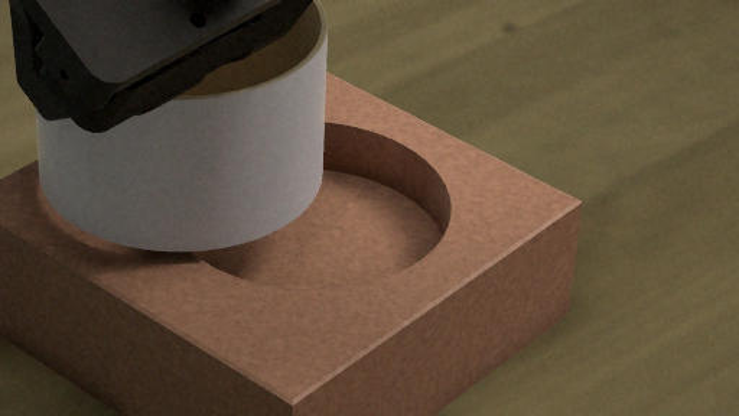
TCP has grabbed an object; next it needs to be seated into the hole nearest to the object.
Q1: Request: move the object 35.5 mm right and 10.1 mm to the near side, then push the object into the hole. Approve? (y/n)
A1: Yes. It's already straight, so go ahead.
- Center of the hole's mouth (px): (307, 200)
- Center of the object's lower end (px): (181, 168)
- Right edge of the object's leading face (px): (322, 170)
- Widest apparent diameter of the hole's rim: 289 px
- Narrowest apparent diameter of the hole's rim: 168 px
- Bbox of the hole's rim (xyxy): [162, 120, 451, 289]
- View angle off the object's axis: 56°
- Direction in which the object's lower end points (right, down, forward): [-0.04, 0.82, 0.57]
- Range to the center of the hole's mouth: 62.3 cm
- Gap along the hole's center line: 3.2 mm
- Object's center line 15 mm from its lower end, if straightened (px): (181, 124)
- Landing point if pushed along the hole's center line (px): (181, 177)
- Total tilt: 1°
